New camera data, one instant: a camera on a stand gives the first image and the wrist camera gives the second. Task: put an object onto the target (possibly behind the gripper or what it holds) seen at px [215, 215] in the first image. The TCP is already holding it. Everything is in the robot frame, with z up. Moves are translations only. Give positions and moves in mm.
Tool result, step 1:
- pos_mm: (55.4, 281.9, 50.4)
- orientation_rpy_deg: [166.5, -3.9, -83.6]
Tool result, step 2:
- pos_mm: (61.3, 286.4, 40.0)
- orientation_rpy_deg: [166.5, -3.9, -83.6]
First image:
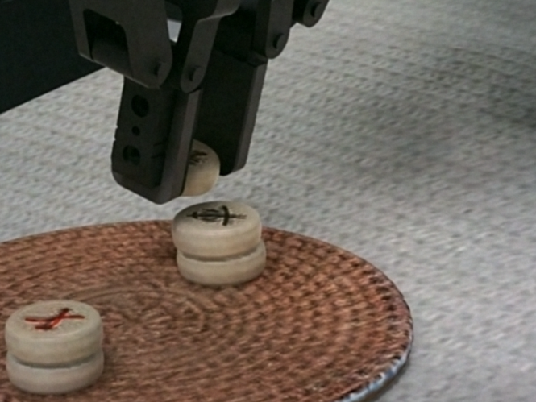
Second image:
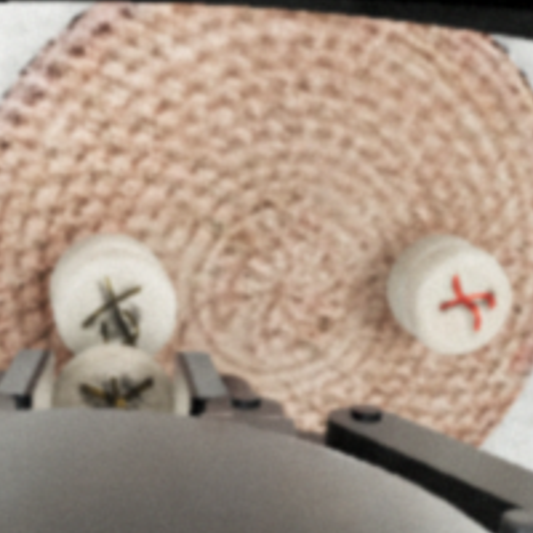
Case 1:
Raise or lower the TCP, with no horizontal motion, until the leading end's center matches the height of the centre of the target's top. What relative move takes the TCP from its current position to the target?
(0.0, 0.0, -8.4)
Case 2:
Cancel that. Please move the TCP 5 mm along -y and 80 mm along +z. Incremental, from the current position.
(0.0, -5.0, 80.0)
